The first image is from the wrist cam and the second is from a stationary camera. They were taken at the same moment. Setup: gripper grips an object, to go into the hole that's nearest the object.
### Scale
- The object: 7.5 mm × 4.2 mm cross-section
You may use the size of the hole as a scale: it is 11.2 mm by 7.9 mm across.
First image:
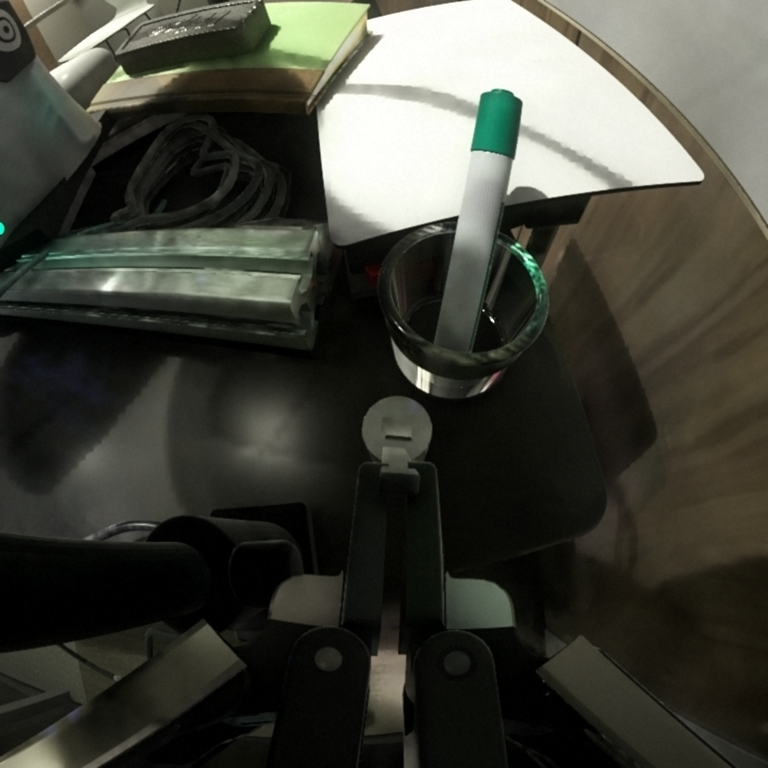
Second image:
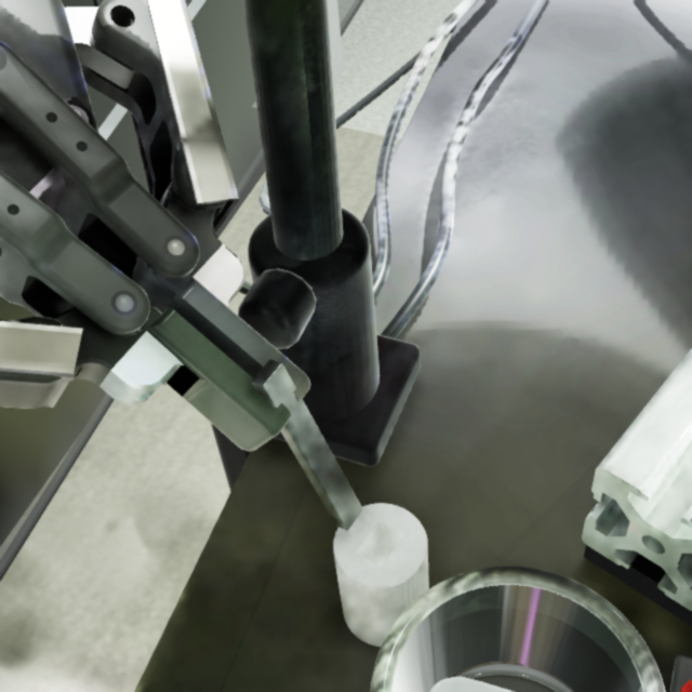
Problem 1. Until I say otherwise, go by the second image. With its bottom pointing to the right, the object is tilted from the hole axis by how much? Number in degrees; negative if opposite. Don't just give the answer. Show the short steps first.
Bottom at (350, 518)
50 mm back along its center line: (279, 393)
If it were straight, that would be at (335, 404)
The difference has a component of 55.8 px to the left
At about 4.4 px/mm, that's 55.8 / 4.4 = 12.7 mm
Its back end leans asin(12.7 / 50) = 15° that way, so its bottom points to the right
Answer: 15

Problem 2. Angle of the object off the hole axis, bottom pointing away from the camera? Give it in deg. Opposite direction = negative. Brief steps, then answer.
Bottom at (350, 518)
50 mm back along its center line: (279, 393)
If it were straight, that would be at (335, 404)
The difference has a component of 22.7 px further from the camera
At about 3.53 px/mm, that's 22.7 / 3.53 = 6.4 mm
Its back end leans asin(6.4 / 50) = 7° that way, so its bottom points nearer to the camera
Answer: -7

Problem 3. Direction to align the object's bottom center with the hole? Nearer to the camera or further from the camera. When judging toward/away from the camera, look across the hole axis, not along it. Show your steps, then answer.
The second image: bottom at (350, 518), hole at (380, 543)
The first image: bottom at (393, 453), hole at (396, 428)
Let g be the gap along the axis, d the offset away from the second image's camera, and s the offset to the right in the second image
s ≈ -7.0 mm
In the second image it looks 7.2 mm out along the axis: 0.48 g + 0.88 d + 0.02 s = 7.2
In the first image it looks -8.2 mm out along the axis: 0.24 g - 0.52 d + 0.82 s = -8.2
Solving: g = 3.6 mm, d = 6.4 mm
Answer: nearer

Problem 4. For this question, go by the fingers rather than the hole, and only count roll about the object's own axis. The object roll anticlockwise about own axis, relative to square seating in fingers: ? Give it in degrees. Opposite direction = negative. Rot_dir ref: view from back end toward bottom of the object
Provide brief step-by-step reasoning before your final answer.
Across its bottom, its midline runs from (342, 529) to (358, 507)
Square in the fingers, that would run from (342, 529) to (357, 507)
So it's rolled about 2° clockwise
Answer: -2
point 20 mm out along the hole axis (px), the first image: (395, 412)
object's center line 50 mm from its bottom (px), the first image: (398, 477)
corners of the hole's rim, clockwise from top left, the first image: (382, 416), (413, 419), (411, 441), (379, 438)
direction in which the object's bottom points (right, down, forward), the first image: [0.00, 0.08, 1.00]
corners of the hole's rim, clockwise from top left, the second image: (380, 520), (404, 535), (380, 567), (355, 552)
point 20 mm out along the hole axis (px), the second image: (376, 503)
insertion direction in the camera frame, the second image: [0.07, 0.63, 0.77]
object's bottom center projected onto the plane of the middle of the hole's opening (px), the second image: (351, 525)
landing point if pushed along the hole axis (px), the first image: (393, 455)
